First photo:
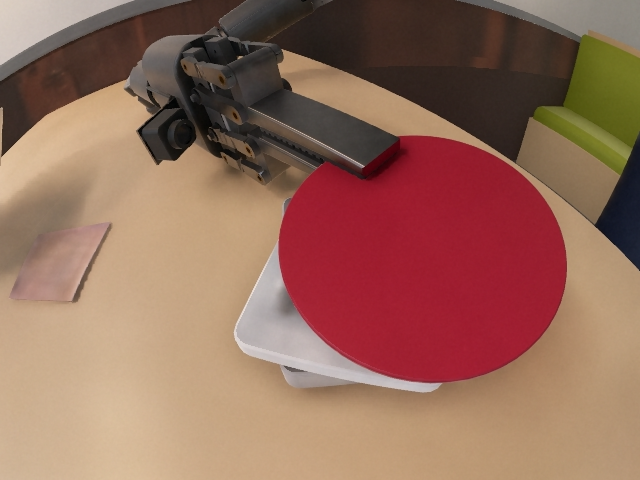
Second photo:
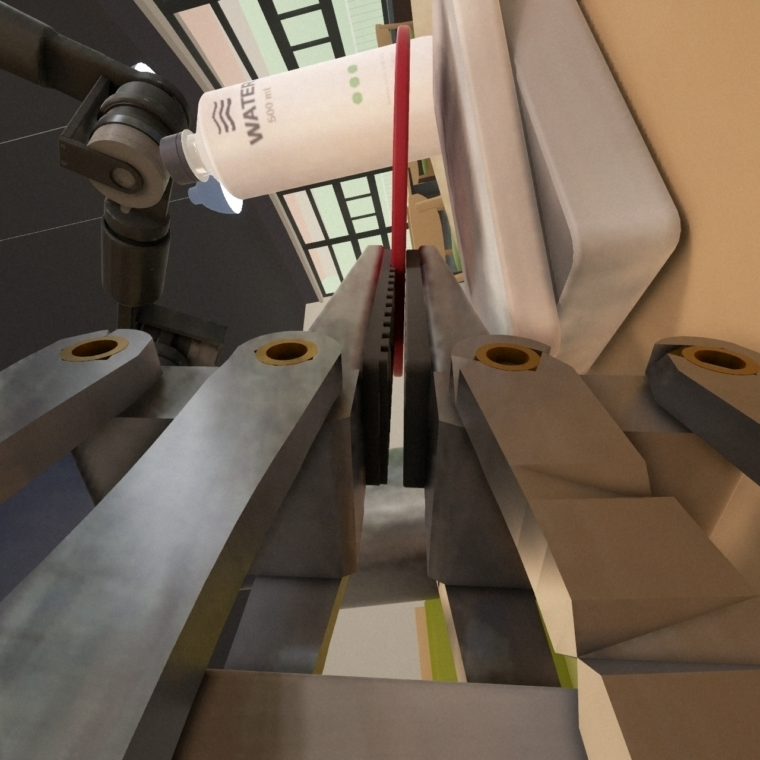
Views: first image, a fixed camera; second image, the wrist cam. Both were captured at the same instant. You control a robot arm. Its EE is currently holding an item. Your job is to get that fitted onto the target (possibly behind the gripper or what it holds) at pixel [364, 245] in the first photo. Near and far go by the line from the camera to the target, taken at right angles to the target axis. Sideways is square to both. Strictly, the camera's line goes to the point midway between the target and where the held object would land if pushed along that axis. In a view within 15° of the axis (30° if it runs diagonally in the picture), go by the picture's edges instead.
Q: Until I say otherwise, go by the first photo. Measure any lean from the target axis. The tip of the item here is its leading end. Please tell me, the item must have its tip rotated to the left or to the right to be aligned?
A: To the left.
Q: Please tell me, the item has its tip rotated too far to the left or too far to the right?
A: Too far to the right.
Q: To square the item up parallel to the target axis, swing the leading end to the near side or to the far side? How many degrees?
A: near side, 11°
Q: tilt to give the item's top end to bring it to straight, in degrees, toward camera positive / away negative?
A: -11°
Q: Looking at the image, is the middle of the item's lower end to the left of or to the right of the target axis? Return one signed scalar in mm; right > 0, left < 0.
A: 20
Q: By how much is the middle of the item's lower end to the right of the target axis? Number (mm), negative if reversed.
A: 20
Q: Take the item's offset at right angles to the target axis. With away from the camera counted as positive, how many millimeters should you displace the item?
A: 3 mm
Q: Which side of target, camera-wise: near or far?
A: Near.
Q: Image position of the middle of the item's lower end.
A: [428, 228]
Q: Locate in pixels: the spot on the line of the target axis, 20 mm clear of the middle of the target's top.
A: [367, 199]
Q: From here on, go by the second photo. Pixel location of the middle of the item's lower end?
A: [405, 223]
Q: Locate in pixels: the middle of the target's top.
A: [462, 192]
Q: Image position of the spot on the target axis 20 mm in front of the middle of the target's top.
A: [384, 209]
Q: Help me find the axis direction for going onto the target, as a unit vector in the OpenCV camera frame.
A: [0.98, -0.16, -0.12]
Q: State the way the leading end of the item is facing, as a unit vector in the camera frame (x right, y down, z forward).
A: [1.00, 0.02, -0.05]
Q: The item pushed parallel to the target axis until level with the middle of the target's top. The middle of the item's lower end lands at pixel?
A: [456, 213]
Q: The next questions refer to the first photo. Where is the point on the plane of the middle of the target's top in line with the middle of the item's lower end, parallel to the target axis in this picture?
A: [419, 261]
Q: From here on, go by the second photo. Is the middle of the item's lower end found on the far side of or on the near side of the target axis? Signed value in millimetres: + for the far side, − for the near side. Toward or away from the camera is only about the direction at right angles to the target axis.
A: 20
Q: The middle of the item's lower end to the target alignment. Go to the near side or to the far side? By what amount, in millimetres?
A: near side, 20 mm
